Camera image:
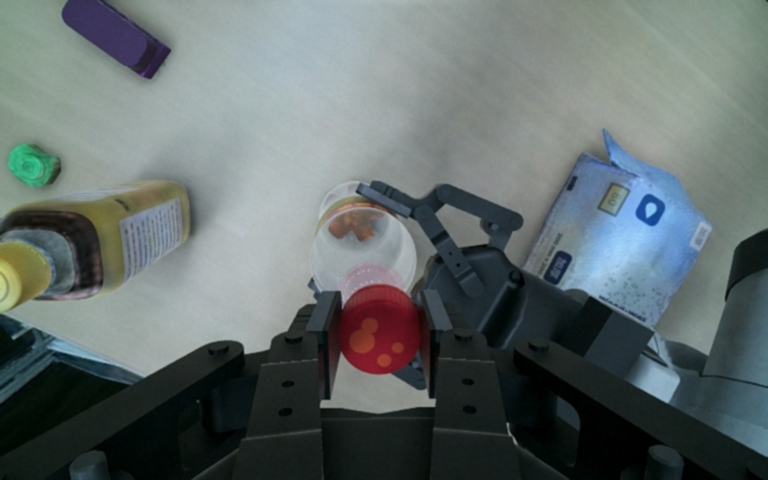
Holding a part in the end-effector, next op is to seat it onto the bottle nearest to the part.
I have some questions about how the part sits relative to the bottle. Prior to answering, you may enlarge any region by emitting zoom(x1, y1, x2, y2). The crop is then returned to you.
zoom(280, 220, 430, 370)
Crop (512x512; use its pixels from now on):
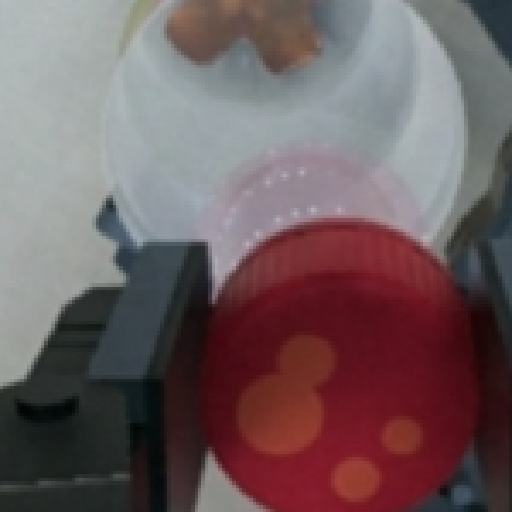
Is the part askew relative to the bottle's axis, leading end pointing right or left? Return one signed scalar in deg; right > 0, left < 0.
6
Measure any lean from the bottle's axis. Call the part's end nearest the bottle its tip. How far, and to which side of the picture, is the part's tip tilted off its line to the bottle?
6° to the right
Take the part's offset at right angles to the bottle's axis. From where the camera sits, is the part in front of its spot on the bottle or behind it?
in front
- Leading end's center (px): (339, 341)
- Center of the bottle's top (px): (319, 299)
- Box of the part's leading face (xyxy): [207, 217, 470, 460]
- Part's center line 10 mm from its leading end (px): (340, 382)
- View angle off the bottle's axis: 23 degrees
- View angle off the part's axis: 25 degrees
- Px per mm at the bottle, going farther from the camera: 7.2
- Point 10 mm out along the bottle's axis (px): (327, 331)
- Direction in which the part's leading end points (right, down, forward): [-0.02, -0.24, 0.97]
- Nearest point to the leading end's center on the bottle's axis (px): (340, 382)
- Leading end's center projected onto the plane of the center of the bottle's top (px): (318, 263)
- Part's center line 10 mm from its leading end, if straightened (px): (350, 380)
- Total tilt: 6 degrees
